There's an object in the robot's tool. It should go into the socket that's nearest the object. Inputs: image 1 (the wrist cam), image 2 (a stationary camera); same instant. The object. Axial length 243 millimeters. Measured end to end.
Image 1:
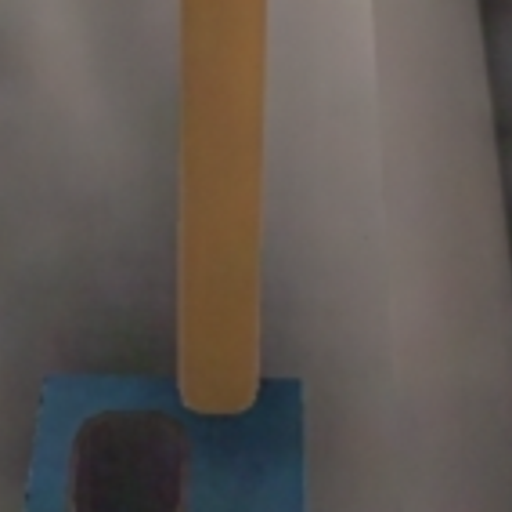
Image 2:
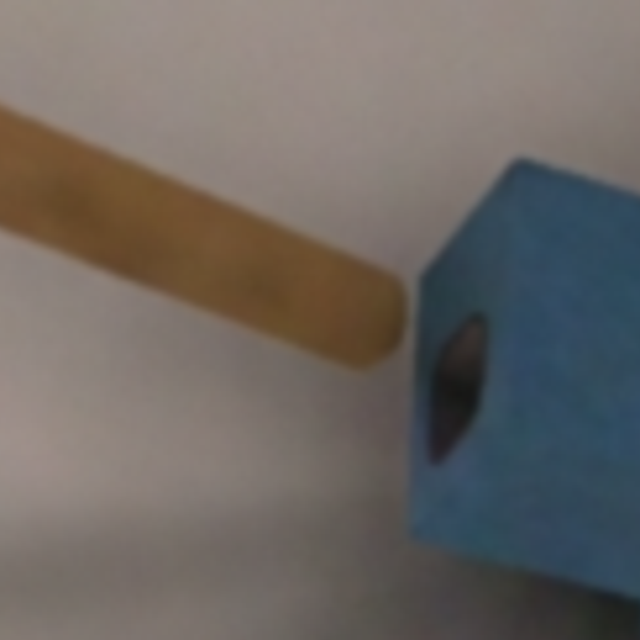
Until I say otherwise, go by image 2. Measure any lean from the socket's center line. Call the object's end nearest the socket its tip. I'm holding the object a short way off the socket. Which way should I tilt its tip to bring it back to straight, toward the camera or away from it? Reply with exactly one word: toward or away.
toward

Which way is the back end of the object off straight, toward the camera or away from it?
Toward the camera, by 7°.

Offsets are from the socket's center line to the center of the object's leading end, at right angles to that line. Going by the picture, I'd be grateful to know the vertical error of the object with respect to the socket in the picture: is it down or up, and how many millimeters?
Up, 3 mm

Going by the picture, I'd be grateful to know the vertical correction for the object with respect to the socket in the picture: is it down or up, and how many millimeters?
Down, 3 mm

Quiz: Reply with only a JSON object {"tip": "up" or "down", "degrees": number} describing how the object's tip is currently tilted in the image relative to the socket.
{"tip": "down", "degrees": 6}

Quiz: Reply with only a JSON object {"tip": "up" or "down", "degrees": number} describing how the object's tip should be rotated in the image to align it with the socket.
{"tip": "up", "degrees": 6}

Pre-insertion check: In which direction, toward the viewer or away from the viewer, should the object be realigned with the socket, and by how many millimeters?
Toward the viewer, 9 mm

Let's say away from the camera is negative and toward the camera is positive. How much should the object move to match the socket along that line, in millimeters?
+9 mm

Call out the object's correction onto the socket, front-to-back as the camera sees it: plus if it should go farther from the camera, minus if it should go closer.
-9 mm
